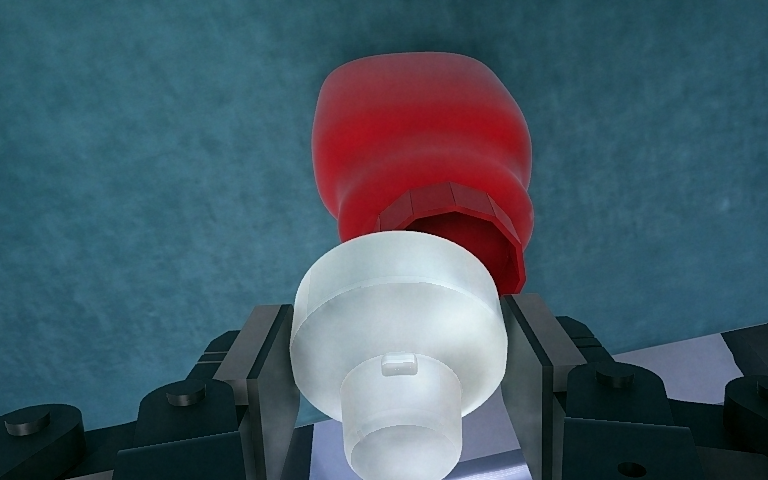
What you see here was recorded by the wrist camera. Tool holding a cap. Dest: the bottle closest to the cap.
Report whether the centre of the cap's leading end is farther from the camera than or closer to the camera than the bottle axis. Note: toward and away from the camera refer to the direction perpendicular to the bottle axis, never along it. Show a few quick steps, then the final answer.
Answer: Leading end at (396, 310), bottle at (447, 277)
Gap along the axis ≈ 15.1 mm
Pushed straight on, it lands at (393, 273)
Its miss has a component of 11.8 px closer to the camera
Scale that way ≈ 3.84 px/mm
Offset = 11.8 / 3.84 = 3.1 mm
=> closer
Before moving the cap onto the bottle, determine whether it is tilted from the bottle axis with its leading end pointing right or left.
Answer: right
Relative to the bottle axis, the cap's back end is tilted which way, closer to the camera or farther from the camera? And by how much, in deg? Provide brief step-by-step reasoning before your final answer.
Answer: Leading end at (396, 310)
30 mm back along its center line: (402, 431)
If it were straight, that would be at (404, 409)
The difference has a component of 22.6 px farther from the camera
At about 4.58 px/mm, that's 22.6 / 4.58 = 4.9 mm
Its back end leans asin(4.9 / 30) = 9° that way, so its leading end points closer to the camera
=> farther, 9°
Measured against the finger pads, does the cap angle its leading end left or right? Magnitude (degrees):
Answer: 0°
